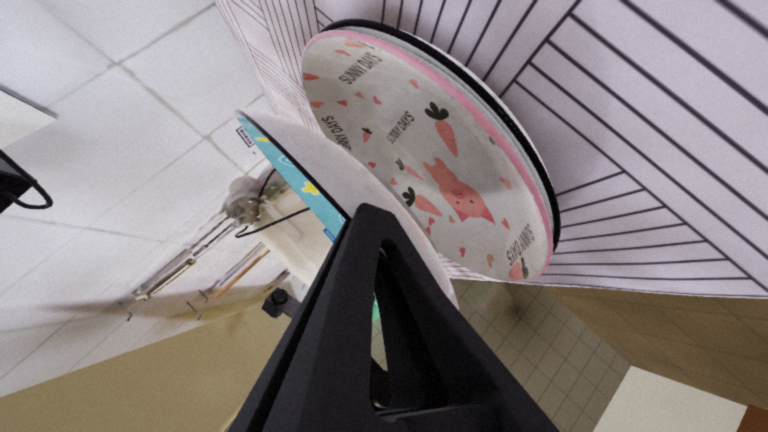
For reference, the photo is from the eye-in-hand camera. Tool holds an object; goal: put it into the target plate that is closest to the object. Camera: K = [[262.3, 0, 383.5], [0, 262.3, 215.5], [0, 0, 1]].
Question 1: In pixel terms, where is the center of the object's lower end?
(379, 209)
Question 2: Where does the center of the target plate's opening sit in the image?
(403, 183)
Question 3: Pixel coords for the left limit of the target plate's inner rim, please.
(304, 86)
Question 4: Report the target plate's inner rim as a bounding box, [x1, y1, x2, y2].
[303, 40, 544, 278]
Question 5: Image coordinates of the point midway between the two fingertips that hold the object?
(370, 214)
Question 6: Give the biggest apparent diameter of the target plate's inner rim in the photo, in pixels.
314
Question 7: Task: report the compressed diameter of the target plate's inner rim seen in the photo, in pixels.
125
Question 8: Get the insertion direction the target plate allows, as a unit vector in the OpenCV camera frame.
[0.68, -0.71, 0.21]
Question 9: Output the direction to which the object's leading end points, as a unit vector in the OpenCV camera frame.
[0.72, -0.66, 0.22]
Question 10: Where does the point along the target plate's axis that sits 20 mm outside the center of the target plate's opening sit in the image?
(384, 203)
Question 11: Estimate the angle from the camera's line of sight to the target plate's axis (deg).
70
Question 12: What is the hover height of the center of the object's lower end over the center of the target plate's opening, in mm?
24
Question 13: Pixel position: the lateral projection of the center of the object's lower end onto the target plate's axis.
(380, 207)
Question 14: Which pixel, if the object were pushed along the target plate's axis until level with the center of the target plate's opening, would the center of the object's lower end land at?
(401, 187)
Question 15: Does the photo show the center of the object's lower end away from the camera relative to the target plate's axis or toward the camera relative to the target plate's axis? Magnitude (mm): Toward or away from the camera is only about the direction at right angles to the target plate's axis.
9 mm away
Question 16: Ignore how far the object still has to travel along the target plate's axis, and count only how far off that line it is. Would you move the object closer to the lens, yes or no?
Yes
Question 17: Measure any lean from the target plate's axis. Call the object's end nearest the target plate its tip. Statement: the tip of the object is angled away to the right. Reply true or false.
true
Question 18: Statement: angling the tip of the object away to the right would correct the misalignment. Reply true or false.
false
